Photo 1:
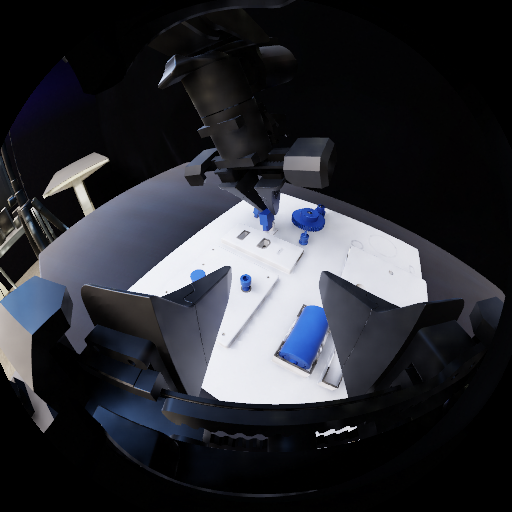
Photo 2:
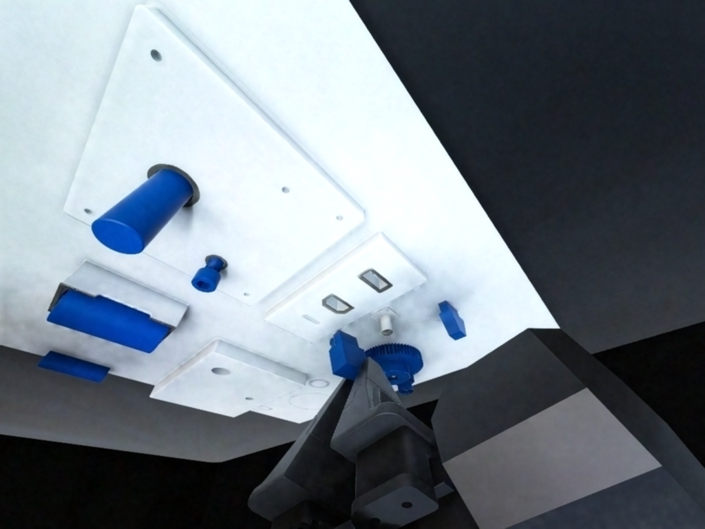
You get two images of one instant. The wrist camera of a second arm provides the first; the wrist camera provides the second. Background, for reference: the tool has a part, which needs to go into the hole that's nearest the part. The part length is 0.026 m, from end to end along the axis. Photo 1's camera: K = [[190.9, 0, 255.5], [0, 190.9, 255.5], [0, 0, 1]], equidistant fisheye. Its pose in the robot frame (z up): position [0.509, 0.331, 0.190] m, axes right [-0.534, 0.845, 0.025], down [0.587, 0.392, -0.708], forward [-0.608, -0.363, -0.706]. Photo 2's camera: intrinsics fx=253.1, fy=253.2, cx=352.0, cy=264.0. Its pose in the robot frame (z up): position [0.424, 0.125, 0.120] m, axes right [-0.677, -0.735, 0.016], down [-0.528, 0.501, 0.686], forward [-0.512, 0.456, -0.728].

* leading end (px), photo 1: (268,228)
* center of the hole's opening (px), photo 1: (264,243)
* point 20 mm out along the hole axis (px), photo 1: (265,232)
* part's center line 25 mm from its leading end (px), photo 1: (266,212)
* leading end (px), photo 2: (344,337)
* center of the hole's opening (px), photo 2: (336,305)
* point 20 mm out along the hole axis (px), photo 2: (335,329)
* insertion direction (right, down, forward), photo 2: [-0.02, -0.69, 0.73]
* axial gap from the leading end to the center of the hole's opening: 22 mm
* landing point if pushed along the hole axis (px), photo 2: (344,310)
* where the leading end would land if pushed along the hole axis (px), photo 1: (267,240)

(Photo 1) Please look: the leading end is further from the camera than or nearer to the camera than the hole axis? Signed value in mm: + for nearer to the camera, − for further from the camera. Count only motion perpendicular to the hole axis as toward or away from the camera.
-7

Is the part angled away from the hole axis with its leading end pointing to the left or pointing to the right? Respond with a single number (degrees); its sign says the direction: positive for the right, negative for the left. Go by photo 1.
10

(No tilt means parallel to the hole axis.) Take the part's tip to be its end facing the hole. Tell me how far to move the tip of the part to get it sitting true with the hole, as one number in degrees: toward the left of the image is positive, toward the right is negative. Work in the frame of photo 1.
10°

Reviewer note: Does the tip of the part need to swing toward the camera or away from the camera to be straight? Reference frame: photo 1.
The tip needs to swing 9° away from the camera.

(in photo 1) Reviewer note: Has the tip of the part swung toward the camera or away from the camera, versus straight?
The tip has swung 9° toward the camera.

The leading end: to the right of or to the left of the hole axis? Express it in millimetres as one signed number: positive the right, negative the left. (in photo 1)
4

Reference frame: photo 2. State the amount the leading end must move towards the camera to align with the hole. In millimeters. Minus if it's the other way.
6

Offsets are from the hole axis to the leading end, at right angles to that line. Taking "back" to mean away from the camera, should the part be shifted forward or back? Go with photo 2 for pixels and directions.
forward
